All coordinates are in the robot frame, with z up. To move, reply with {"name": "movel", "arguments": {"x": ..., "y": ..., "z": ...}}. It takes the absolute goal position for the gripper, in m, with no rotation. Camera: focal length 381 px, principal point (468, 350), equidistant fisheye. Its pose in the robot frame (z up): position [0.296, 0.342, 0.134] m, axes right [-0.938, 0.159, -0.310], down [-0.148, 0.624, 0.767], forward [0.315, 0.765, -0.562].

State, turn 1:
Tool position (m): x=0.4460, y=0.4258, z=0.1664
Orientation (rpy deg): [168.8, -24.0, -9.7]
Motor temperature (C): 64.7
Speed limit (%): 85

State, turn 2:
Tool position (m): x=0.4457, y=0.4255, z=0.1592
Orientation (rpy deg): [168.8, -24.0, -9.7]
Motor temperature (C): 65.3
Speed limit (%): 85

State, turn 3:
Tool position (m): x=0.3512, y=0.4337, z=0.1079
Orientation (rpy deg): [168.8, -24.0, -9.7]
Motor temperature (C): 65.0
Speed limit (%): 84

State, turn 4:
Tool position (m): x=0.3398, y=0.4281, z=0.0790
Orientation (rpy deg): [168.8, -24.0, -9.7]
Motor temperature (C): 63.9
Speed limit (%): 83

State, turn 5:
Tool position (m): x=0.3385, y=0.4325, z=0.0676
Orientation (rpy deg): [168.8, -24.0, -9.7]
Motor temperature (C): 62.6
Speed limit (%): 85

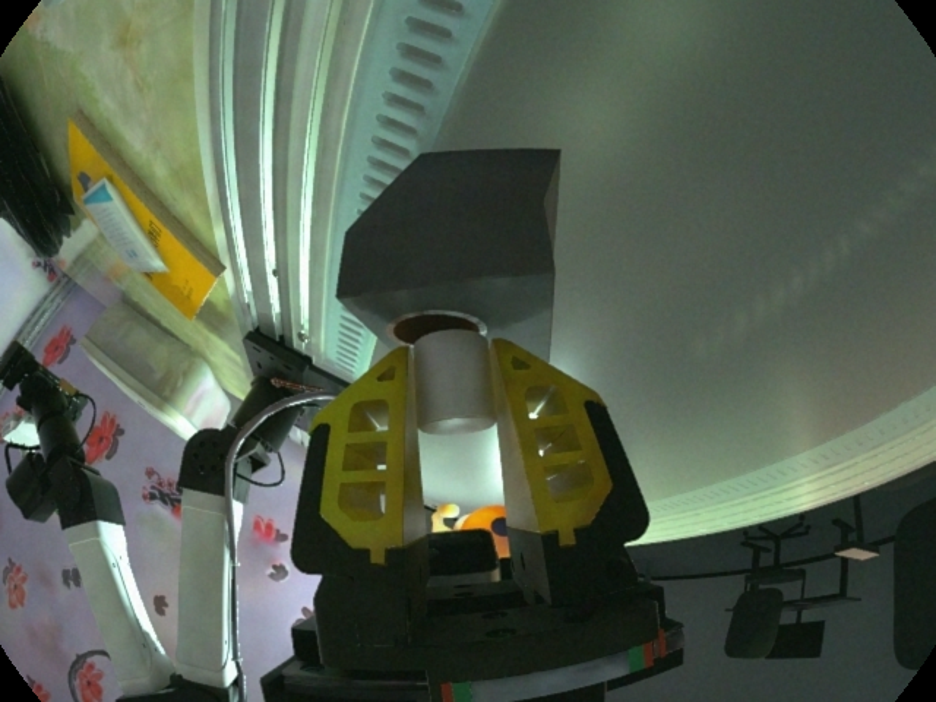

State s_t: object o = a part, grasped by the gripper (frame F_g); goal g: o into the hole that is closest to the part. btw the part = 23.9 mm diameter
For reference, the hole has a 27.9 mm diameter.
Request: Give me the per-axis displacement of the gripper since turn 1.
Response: x=-0.1075, y=0.0067, z=-0.0988
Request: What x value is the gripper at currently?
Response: 0.3385 m
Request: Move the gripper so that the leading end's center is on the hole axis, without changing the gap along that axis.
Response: {"name": "movel", "arguments": {"x": 0.3427, "y": 0.4316, "z": 0.0692}}
